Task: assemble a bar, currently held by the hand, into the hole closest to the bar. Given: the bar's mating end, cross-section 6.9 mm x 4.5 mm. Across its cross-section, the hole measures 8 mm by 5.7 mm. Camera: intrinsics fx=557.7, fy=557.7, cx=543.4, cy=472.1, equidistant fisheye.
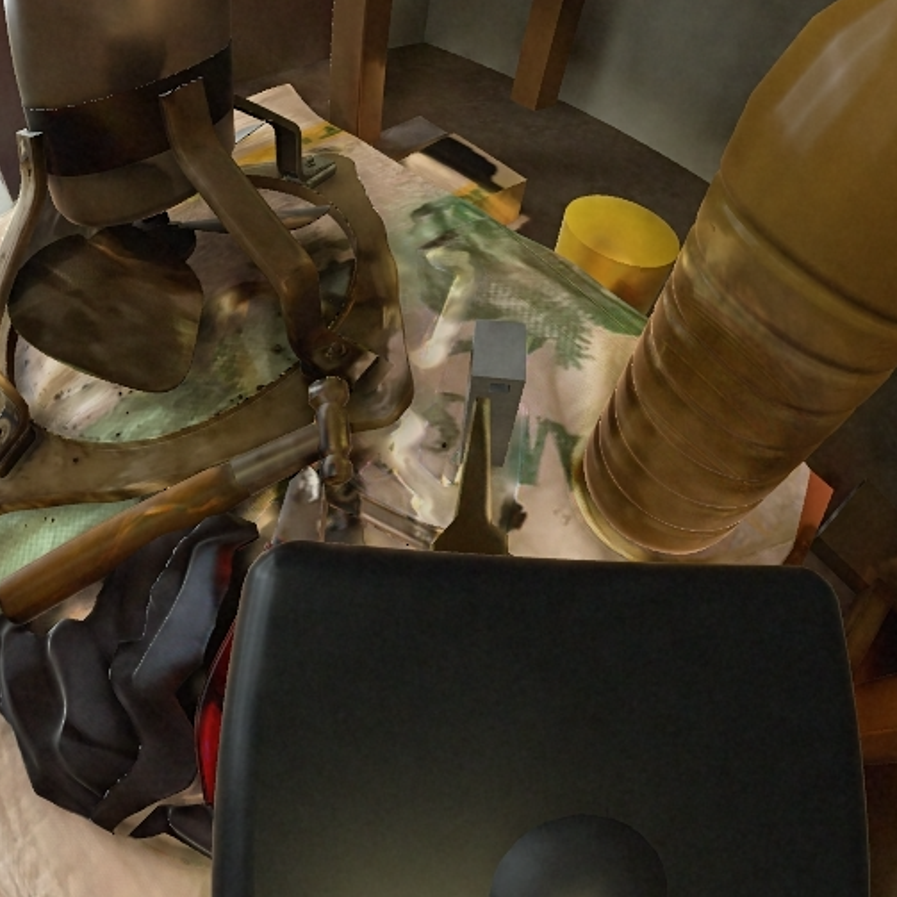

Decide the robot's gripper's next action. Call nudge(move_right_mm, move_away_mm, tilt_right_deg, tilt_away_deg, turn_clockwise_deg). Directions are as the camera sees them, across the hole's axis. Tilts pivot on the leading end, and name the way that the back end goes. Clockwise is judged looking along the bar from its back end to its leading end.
nudge(6.6, 6.7, 1, -1, -16)
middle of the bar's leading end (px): (481, 400)
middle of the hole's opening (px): (499, 388)
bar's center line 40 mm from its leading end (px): (474, 497)
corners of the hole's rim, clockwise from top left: (490, 382), (510, 384), (508, 393), (488, 391)
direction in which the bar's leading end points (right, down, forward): [0.00, -0.87, 0.49]
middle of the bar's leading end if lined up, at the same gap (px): (498, 411)
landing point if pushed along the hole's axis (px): (482, 376)
